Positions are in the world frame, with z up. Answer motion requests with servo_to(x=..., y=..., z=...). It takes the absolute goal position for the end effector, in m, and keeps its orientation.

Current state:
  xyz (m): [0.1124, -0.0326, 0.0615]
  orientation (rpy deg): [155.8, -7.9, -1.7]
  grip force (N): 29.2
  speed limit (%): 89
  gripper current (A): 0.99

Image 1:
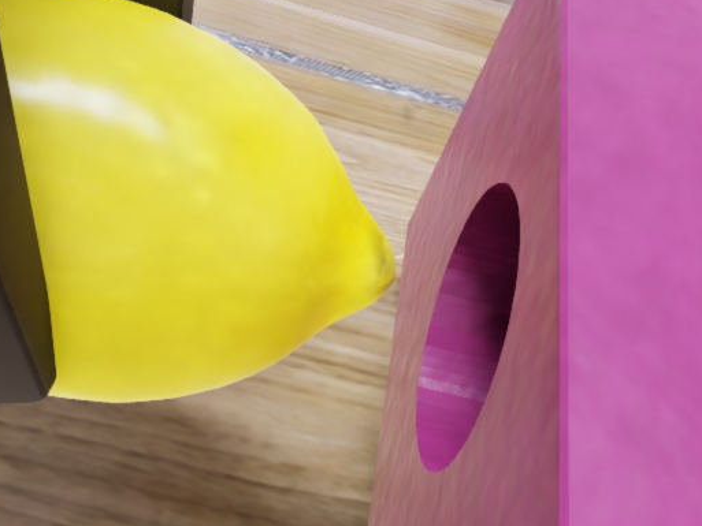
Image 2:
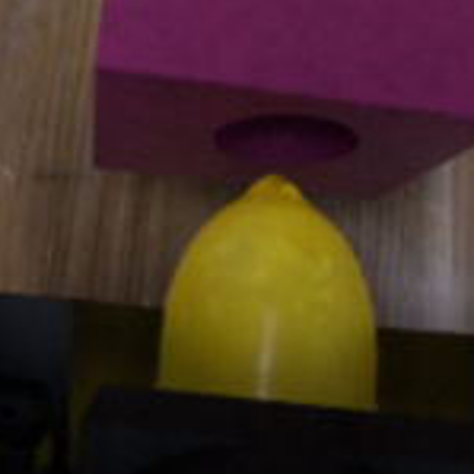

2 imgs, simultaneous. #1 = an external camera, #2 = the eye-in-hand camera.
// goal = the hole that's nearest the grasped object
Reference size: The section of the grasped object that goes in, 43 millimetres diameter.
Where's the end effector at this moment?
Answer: [0.1124, -0.0326, 0.0615]
